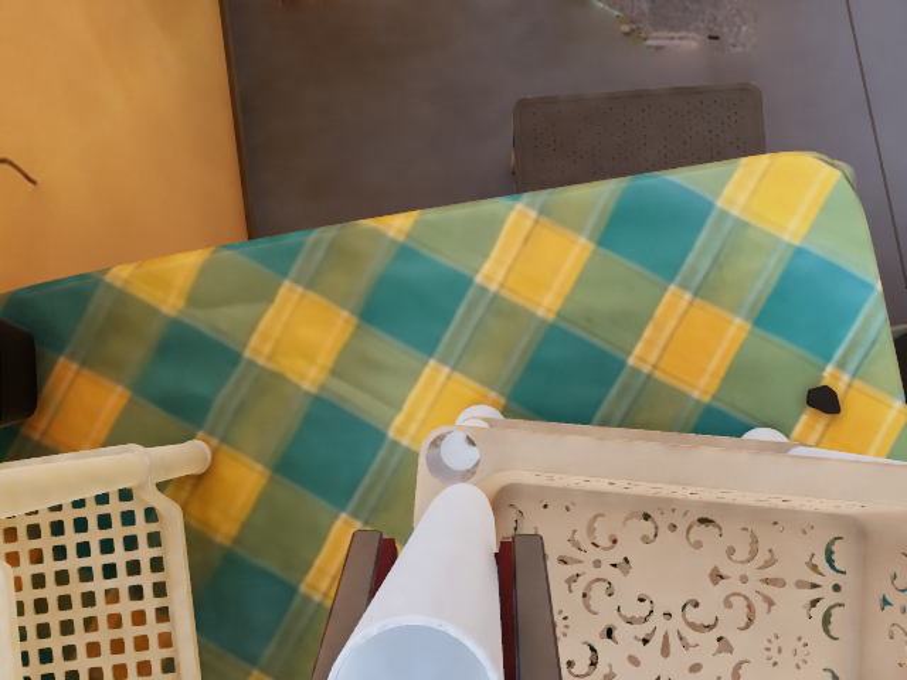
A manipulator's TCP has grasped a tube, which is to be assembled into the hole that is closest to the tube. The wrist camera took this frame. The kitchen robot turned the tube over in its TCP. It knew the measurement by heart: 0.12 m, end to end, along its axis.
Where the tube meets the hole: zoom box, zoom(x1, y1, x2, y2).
zoom(360, 430, 580, 650)
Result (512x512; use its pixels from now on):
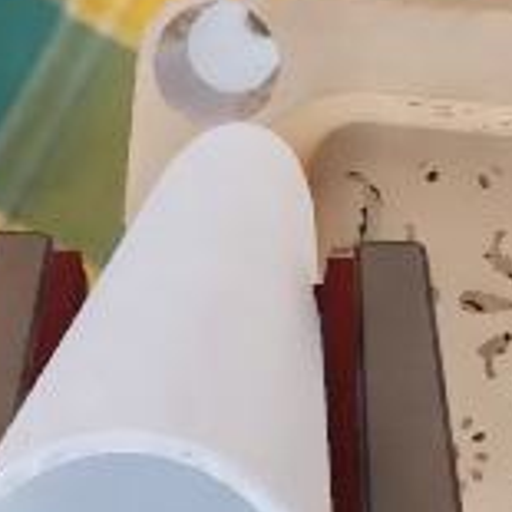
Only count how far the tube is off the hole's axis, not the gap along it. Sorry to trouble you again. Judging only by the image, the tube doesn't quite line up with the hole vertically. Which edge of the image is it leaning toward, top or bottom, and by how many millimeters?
Bottom, 12.2 mm
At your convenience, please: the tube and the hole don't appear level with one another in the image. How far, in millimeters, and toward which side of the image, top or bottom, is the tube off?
Toward the bottom, 12.2 mm
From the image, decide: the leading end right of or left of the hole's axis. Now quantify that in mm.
Right, 4.4 mm
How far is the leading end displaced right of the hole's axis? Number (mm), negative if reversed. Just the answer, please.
4.4
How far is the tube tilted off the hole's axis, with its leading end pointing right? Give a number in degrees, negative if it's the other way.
-1
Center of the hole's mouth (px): (215, 64)
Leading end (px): (239, 189)
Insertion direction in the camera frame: [0.08, 0.08, 0.99]
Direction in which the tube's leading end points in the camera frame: [0.05, 0.08, 1.00]
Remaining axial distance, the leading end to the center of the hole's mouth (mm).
Hard to tell when looking along the axis: roughly 3 to 26 mm. A look from the side would settle it.
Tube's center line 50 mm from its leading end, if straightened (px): (201, 284)
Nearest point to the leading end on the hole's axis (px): (201, 81)
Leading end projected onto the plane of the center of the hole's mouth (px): (249, 161)
